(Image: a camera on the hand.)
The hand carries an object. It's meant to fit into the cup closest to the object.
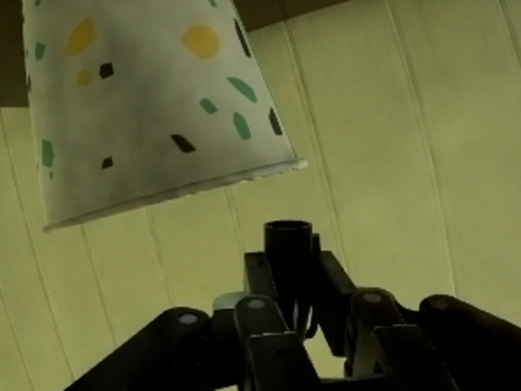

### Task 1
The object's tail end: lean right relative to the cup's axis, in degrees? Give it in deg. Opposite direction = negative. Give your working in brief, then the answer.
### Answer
Leading end at (288, 224)
30 mm back along its center line: (288, 305)
If it were straight, that would be at (305, 305)
The difference has a component of 16.5 px left
At about 2.75 px/mm, that's 16.5 / 2.75 = 6.0 mm
Its tail end leans asin(6.0 / 30) = 12° that way, so its leading end points right
So: -12
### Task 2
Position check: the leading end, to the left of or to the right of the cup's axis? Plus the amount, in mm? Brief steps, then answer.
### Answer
Leading end at (288, 224), cup at (172, 198)
Gap along the axis ≈ 18.0 mm
Pushed straight in, it lands at (276, 173)
Its miss has a component of 107.6 px right
Scale that way ≈ 3.0 px/mm
Offset = 107.6 / 3.0 = 35.9 mm
So: Right, 35.9 mm
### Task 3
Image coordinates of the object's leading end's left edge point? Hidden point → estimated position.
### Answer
(263, 225)
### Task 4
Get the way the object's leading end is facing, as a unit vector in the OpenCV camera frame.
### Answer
[-0.04, -0.97, -0.25]
